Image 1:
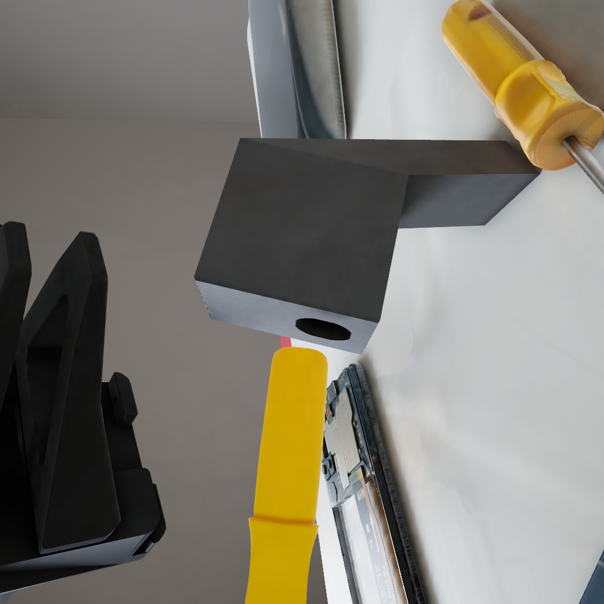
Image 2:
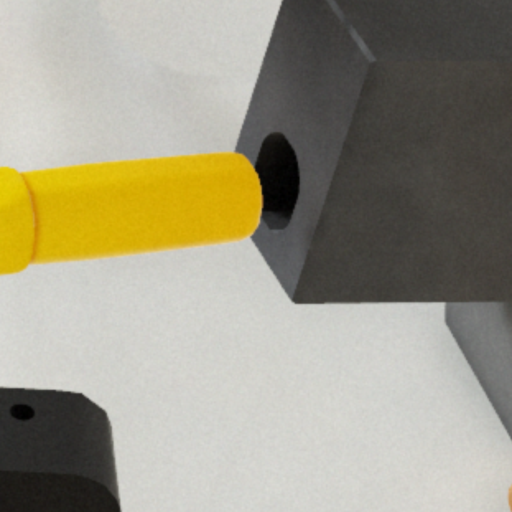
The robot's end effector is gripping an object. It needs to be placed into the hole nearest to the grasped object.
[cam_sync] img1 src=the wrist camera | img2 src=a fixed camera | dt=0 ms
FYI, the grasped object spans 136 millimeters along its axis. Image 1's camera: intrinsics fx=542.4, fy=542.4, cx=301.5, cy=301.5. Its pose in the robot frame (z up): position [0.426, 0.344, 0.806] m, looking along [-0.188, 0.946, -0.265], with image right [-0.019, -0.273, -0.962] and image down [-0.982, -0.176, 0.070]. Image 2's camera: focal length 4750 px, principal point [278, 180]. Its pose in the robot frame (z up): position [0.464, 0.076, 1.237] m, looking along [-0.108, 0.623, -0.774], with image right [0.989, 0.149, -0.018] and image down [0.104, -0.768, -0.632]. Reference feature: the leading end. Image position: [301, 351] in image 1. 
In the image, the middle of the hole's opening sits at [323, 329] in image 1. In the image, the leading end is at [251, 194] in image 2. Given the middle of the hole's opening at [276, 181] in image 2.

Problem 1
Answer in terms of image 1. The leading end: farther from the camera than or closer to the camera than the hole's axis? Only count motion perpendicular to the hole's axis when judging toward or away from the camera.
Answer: closer
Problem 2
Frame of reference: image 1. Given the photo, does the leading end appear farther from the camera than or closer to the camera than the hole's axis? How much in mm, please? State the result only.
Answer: closer, 7.3 mm
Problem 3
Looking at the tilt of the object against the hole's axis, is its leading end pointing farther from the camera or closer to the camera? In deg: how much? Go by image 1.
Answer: closer, 1°
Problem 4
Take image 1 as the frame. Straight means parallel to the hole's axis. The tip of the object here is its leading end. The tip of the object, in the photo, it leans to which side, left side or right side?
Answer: left
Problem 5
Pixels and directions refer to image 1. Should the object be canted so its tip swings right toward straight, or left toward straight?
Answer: Right
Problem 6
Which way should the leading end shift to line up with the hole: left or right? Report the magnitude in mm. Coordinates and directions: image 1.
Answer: right, 3.3 mm
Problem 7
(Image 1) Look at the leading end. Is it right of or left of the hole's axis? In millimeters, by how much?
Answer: left, 3.3 mm
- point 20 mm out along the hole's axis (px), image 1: [301, 423]
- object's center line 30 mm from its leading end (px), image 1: [284, 516]
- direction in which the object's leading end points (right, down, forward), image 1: [0.10, -0.94, 0.32]
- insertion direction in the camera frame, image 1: [0.23, -0.91, 0.34]
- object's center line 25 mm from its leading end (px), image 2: [62, 215]
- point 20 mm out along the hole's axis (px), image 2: [134, 181]
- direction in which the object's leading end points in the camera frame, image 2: [0.92, -0.10, 0.37]
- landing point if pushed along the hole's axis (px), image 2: [305, 194]
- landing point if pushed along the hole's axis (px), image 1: [310, 315]
